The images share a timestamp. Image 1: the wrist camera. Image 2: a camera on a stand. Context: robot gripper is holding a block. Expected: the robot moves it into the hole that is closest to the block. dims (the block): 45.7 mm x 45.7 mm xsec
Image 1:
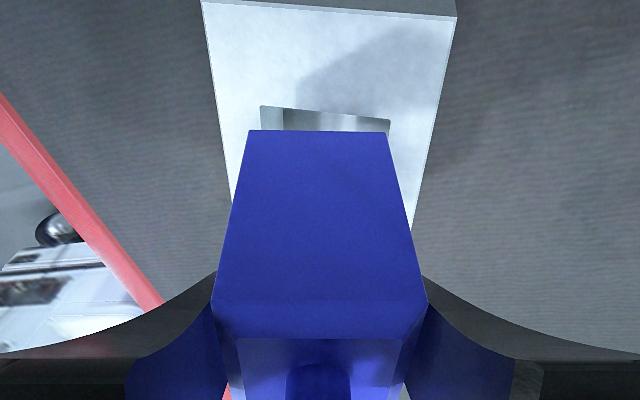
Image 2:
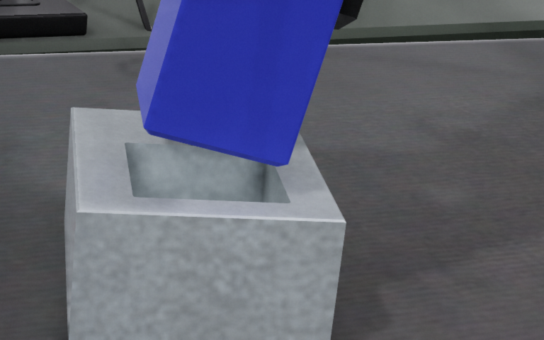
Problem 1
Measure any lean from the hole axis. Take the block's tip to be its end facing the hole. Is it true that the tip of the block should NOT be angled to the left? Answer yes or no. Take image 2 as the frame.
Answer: yes
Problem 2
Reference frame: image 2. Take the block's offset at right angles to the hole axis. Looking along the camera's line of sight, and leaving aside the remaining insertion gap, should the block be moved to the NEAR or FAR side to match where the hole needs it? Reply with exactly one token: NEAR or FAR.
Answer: NEAR
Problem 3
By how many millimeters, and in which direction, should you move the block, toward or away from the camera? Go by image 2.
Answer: 2.5 mm toward the camera
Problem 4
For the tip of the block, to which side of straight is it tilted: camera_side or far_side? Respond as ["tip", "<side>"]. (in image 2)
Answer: ["tip", "camera_side"]
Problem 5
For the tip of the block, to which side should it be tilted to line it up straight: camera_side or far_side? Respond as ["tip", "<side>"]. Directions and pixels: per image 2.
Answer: ["tip", "far_side"]
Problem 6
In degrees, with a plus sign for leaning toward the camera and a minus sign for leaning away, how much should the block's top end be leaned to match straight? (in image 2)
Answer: +2°
